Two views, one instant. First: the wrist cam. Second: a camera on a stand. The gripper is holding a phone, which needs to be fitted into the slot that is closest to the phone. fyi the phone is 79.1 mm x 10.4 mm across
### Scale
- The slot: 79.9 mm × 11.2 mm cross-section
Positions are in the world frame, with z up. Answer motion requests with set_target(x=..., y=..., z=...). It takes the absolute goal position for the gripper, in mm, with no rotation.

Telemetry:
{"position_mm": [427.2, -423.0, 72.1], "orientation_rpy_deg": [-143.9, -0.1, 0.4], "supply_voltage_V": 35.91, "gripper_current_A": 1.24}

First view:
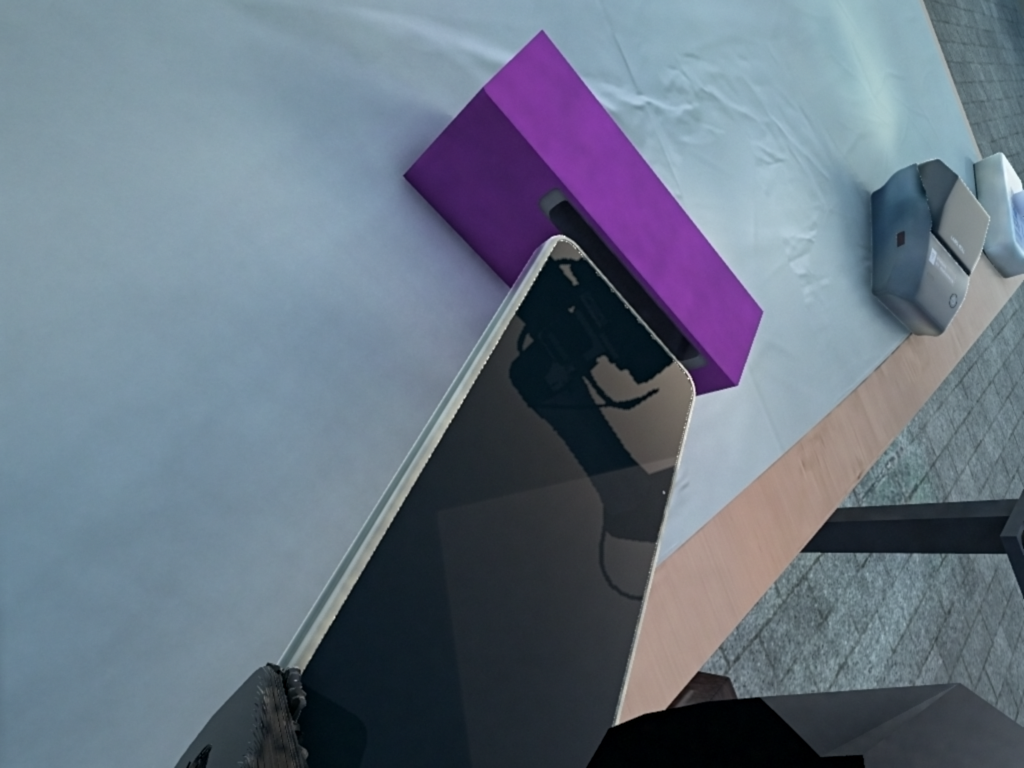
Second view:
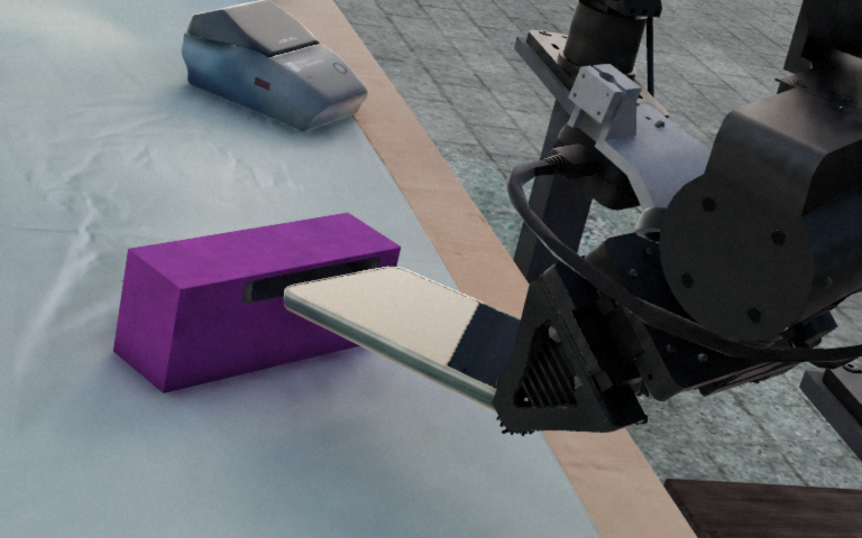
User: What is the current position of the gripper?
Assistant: [427.2, -423.0, 72.1]
